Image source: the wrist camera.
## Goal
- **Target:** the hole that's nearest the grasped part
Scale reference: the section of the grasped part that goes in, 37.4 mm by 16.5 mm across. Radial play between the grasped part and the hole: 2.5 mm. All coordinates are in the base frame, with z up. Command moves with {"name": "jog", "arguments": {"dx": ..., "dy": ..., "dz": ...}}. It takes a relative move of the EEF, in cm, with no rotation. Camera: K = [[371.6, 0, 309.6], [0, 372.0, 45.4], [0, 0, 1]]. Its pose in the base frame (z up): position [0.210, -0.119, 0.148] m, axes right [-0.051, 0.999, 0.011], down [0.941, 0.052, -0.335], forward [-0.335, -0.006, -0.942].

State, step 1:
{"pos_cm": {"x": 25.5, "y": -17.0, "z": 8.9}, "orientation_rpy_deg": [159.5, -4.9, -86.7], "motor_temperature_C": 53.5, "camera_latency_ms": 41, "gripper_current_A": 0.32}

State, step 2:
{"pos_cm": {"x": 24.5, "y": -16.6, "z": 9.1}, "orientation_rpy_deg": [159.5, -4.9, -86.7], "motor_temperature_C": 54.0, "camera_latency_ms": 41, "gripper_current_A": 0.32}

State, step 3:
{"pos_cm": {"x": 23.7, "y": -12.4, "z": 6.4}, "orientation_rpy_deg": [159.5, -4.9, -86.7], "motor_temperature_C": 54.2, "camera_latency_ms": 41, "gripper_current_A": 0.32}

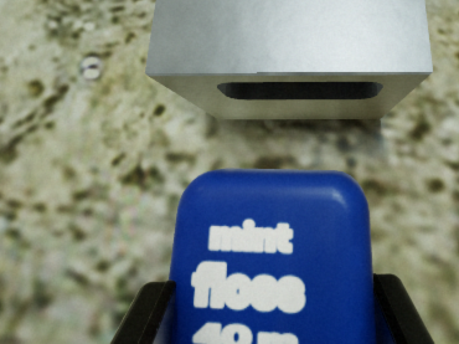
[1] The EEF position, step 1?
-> {"x": 25.5, "y": -17.0, "z": 8.9}

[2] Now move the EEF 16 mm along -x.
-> {"name": "jog", "arguments": {"dx": -1.6, "dy": 0.0, "dz": 0.0}}
